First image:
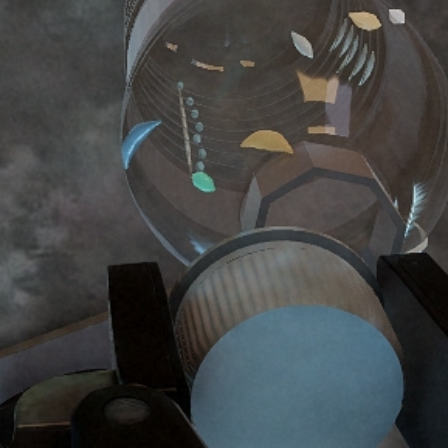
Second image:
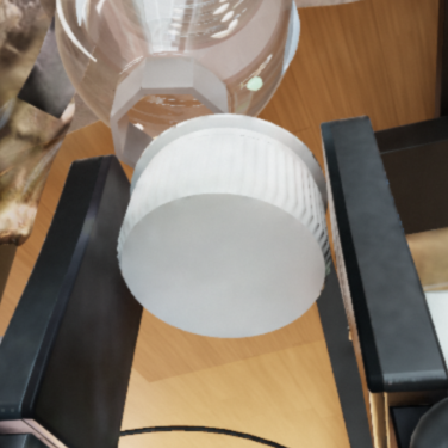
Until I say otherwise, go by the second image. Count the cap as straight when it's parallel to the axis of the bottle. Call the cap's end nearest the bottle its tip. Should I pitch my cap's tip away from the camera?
No.

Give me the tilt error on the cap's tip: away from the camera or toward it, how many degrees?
Away from the camera, 5°

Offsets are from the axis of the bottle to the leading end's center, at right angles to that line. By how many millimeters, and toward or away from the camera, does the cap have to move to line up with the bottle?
4.8 mm away from the camera.

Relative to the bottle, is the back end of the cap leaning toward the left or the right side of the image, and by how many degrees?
Toward the left side, 6 degrees

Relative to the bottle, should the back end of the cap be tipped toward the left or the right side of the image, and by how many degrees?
Toward the right side, 6 degrees

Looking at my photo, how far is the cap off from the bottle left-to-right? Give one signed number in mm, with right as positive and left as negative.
+10.1 mm
